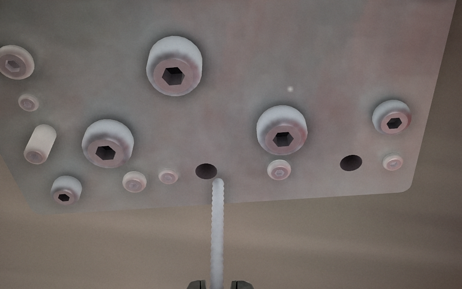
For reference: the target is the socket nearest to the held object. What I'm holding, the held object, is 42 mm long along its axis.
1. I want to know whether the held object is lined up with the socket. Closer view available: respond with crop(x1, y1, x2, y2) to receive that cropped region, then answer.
crop(160, 149, 300, 289)
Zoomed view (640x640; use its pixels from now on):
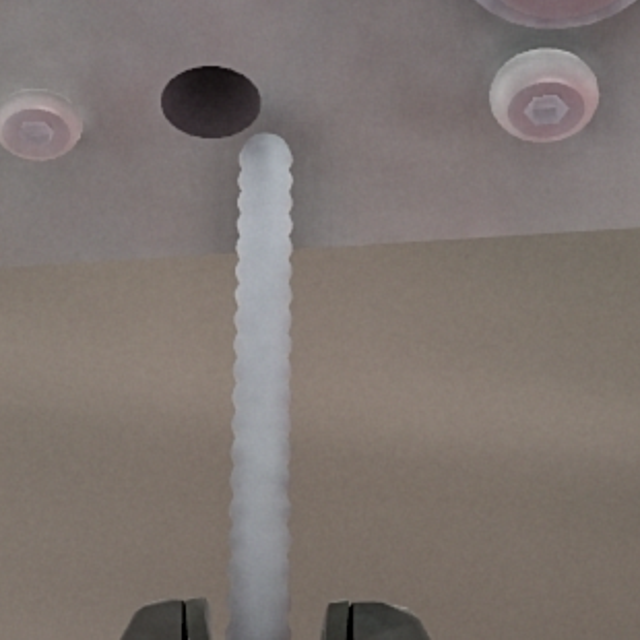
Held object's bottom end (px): (265, 149)
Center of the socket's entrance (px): (211, 102)
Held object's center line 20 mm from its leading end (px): (261, 405)
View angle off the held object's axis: 44 deg
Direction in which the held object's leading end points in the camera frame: [-0.01, -0.63, 0.77]
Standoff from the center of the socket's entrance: 1.6 mm
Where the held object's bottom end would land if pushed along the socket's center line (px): (265, 130)
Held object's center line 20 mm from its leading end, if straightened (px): (264, 410)
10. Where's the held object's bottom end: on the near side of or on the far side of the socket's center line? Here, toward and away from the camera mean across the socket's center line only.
Far side
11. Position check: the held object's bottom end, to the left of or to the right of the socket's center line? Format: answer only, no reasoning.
Right
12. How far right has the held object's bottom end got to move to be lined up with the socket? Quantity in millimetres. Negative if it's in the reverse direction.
-3.4
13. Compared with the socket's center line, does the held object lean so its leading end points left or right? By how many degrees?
0 deg
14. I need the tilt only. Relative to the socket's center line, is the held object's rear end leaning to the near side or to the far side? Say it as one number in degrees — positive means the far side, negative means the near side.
-1
